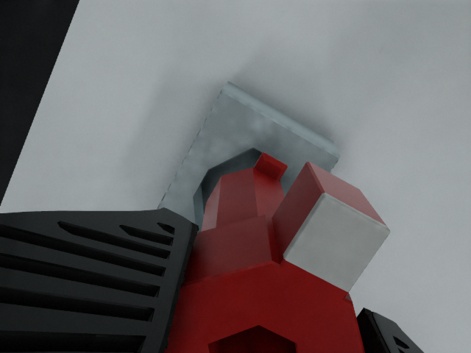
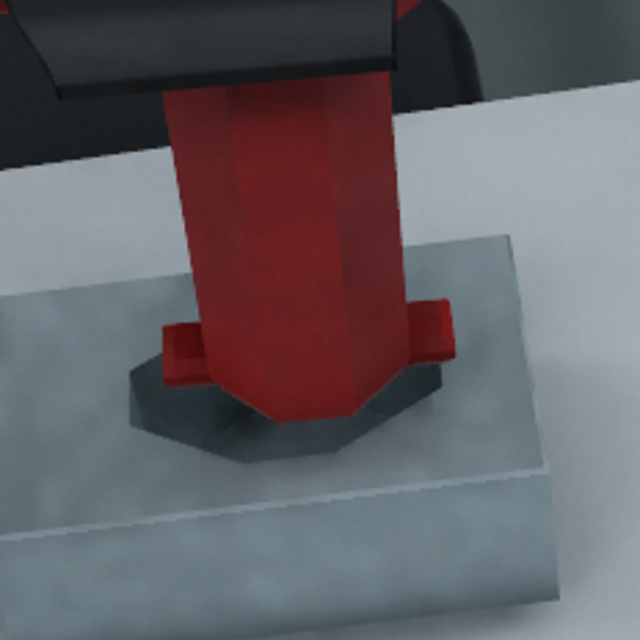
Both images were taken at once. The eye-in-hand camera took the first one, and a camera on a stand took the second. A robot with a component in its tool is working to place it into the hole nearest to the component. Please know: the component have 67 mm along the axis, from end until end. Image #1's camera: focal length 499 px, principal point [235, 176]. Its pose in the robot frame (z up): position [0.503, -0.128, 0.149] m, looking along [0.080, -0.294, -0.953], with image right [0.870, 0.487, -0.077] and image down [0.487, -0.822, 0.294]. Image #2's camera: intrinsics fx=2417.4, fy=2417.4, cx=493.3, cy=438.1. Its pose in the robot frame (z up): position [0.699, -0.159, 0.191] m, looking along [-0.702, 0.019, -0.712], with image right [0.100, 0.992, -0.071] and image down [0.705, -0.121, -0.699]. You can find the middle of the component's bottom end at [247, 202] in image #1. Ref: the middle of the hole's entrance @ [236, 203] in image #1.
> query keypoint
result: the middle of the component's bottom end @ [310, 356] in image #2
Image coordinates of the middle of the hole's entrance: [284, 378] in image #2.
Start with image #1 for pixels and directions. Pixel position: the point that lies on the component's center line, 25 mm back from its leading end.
[249, 241]

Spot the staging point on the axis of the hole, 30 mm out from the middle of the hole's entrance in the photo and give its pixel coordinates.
[226, 250]

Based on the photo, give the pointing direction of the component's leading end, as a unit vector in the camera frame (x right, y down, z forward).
[0.00, -0.29, 0.96]

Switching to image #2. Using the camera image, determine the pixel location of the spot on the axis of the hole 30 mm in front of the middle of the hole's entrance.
[241, 150]

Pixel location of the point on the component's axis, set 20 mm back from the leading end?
[292, 212]

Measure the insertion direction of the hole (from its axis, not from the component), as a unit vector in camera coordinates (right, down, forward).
[0.07, 0.70, 0.71]

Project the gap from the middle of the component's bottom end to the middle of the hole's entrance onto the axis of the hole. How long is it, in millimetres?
4.3 mm

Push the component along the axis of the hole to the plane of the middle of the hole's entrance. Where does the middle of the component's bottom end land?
[315, 387]

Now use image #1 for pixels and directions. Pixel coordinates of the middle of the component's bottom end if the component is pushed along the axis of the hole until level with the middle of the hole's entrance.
[248, 197]

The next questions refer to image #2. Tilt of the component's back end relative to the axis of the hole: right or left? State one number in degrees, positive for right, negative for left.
2

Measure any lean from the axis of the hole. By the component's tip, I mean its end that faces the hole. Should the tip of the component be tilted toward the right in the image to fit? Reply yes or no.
yes

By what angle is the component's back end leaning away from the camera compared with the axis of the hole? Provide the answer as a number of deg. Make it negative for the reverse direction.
-4

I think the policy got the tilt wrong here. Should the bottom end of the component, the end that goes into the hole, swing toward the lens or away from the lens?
toward

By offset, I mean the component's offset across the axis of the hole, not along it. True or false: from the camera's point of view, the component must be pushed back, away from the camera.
True

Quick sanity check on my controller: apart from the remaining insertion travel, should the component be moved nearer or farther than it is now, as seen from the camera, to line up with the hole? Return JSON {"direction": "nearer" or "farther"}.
{"direction": "farther"}

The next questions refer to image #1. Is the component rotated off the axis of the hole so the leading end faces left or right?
left

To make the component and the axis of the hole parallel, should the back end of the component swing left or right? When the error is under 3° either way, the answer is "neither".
left
